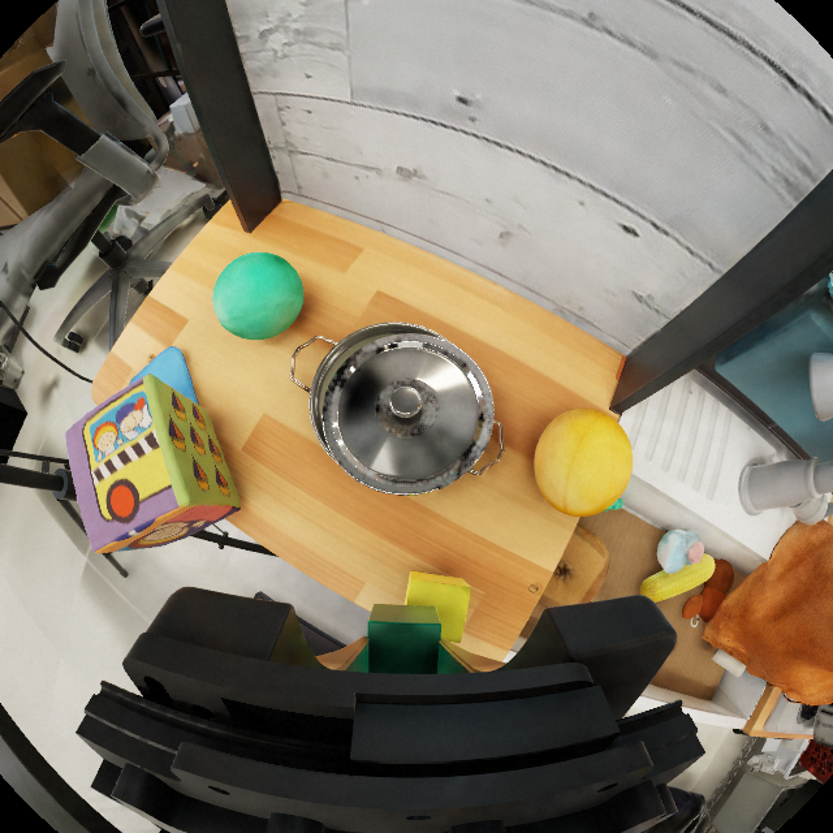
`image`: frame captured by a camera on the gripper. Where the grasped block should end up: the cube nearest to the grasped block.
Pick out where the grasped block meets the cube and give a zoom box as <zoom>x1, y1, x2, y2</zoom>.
<zoom>300, 520, 510, 730</zoom>
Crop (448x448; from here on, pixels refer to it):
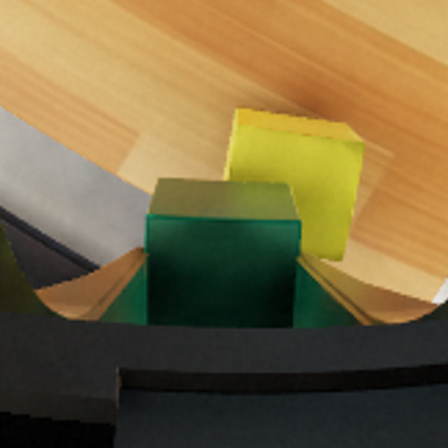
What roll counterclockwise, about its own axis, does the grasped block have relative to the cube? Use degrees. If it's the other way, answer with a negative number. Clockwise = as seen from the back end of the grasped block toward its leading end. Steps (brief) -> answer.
Across its leading end, its midline runs from x=155, y=236 to x=286, y=241
Matched to the cube, that would run from x=156, y=228 to x=285, y=249
So it's rolled about 7° counterclockwise
Answer: 7
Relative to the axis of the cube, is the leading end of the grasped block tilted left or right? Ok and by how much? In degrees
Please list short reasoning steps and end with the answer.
Leading end at x=221, y=240
20 mm back along its center line: x=221, y=271
If it were straight, that would be at x=220, y=269
The difference has a component of 0.8 px right
At about 5.08 px/mm, that's 0.8 / 5.08 = 0.2 mm
Its back end leans asin(0.2 / 20) = 1° that way, so its leading end points left
Answer: left, 1°
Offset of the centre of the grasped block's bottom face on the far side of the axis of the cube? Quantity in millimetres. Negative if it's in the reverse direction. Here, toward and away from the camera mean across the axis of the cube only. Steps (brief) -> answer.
Leading end at x=221, y=240, cube at x=291, y=196
Gap along the axis ≈ 4.0 mm
Pushed straight on, it lands at x=221, y=234
Its miss has a component of 31.3 px away from the camera
Scale that way ≈ 4.1 px/mm
Offset = 31.3 / 4.1 = 7.6 mm
Answer: 7.6
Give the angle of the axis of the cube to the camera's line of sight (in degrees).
16°
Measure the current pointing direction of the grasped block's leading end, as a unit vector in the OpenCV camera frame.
[-0.03, 0.23, 0.97]
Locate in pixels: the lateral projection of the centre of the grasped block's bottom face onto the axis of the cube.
x=292, y=200
